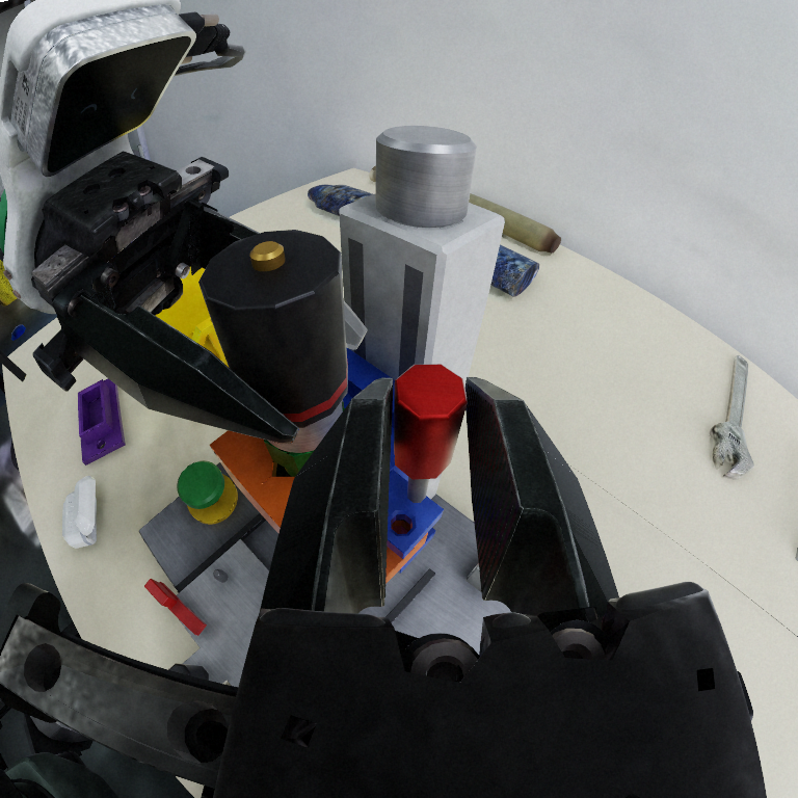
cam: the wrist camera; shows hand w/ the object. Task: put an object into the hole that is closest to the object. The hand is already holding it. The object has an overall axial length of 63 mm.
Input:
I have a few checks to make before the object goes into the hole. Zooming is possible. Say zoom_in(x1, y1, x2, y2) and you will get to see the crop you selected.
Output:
zoom_in(350, 450, 480, 580)
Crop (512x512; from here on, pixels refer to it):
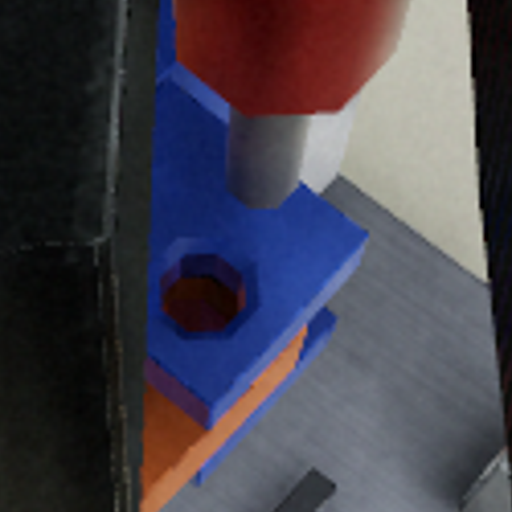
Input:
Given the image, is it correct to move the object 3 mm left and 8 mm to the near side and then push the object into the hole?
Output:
Not yet. Tilt the object's back end 3° to the far side, pivoting on its leading end. Then make that move, and push it straight in.
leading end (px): [258, 196]
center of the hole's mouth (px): [203, 287]
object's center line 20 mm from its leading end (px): [271, 101]
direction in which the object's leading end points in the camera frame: [-0.01, 0.59, 0.81]
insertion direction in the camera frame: [-0.04, 0.62, 0.78]
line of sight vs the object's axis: 22°
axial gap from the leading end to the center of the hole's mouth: 5 mm
